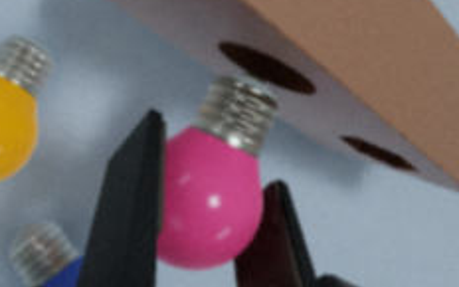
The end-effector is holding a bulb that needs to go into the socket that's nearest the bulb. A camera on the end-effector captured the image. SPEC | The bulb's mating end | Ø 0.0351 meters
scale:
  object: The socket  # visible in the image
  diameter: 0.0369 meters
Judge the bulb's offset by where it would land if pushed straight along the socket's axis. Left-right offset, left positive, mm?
2 mm
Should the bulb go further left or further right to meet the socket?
right
